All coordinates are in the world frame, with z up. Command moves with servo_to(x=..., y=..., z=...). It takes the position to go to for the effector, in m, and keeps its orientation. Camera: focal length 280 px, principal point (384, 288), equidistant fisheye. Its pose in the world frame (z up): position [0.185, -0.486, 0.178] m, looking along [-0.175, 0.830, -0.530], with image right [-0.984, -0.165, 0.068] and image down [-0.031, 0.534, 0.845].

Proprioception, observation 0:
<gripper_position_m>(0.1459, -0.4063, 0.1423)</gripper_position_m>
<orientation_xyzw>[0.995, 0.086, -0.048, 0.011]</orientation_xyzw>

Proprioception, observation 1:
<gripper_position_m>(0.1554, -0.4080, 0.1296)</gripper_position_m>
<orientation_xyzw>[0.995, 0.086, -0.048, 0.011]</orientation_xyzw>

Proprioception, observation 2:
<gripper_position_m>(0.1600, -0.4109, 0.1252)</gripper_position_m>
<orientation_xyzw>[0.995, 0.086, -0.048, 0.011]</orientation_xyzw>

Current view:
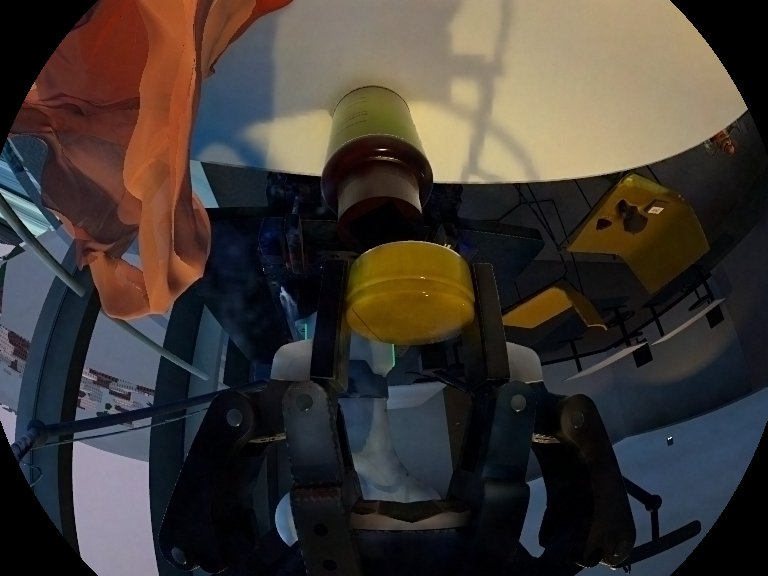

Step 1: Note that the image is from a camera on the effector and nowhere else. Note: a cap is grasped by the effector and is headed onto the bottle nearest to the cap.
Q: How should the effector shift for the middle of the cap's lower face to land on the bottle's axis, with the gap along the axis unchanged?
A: servo_to(x=0.1682, y=-0.4108, z=0.1252)
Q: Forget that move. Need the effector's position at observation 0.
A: (0.1459, -0.4063, 0.1423)
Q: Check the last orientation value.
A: [0.995, 0.086, -0.048, 0.011]
